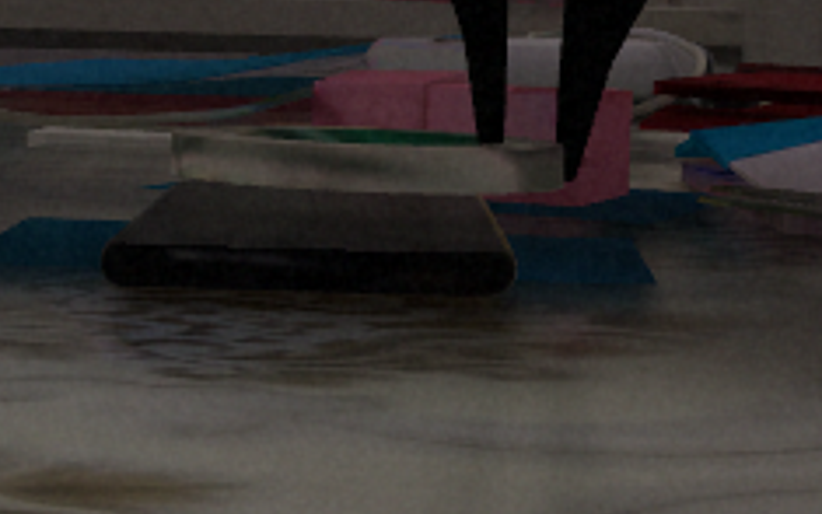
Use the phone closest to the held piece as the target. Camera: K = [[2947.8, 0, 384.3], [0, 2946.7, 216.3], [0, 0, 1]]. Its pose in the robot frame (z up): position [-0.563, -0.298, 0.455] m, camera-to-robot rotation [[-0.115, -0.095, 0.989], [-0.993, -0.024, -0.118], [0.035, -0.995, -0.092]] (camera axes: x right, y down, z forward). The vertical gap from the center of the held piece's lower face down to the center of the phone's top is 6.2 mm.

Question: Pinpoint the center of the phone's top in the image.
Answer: [317, 210]
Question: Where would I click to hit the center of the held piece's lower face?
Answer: [366, 178]
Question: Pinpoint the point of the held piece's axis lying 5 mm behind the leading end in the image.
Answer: [367, 157]
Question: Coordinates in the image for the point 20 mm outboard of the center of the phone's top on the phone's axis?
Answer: [320, 123]
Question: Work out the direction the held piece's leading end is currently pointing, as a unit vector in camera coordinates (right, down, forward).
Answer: [-0.04, 1.00, 0.08]
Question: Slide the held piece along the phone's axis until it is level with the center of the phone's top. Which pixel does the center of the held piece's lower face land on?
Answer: [366, 204]
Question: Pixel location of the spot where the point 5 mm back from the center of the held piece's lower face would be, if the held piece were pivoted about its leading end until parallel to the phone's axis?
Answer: [367, 157]
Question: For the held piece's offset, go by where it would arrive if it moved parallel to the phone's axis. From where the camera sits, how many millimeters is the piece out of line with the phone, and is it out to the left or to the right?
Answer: 11.3 mm, to the right
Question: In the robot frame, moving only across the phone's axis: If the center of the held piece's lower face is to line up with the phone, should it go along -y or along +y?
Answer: +y
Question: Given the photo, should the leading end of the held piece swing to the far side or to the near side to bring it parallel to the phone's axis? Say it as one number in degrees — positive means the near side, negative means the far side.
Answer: -1
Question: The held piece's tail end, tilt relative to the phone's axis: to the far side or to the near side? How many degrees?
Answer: 1° to the far side
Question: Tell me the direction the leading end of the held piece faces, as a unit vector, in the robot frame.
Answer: [-0.01, 0.01, -1.00]
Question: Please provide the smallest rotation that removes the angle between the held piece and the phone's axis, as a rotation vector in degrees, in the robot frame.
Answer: [0, -1, 0]
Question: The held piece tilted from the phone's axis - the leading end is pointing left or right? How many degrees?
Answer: 0°
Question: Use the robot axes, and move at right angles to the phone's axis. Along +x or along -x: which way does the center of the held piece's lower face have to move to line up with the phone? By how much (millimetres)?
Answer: Hard to tell from this view: probably between 27.0 mm -x and 1.0 mm -x. I'd look again from closer, or from another side.
